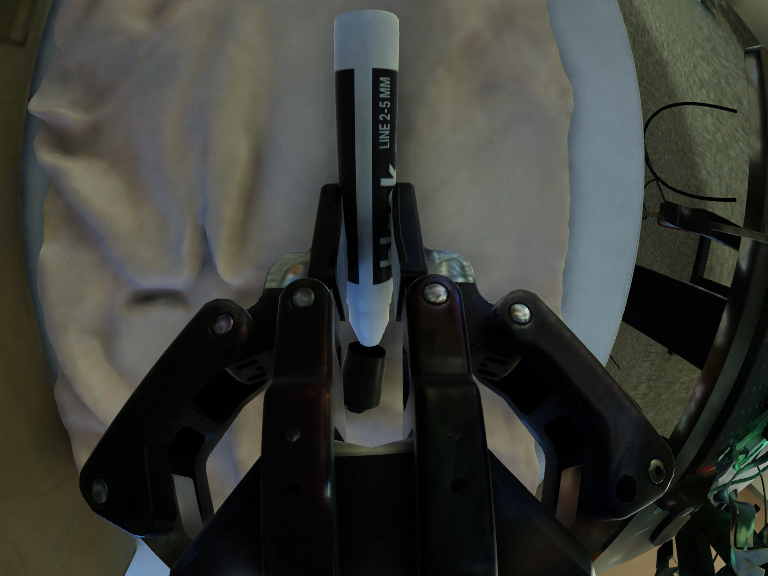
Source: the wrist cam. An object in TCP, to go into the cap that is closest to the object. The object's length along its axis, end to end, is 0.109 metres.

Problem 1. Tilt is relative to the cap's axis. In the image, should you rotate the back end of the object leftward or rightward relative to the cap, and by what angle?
Rightward, 10°
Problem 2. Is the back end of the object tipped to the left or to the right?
left
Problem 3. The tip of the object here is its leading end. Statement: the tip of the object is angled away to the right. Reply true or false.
true
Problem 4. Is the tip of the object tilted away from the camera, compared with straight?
Yes
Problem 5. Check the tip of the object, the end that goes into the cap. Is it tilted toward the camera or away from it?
Away from it
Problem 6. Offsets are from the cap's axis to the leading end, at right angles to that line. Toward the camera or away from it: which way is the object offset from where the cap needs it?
Toward
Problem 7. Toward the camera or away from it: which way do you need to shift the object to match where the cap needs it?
Away
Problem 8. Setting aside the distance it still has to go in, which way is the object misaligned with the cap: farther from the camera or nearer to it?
Nearer
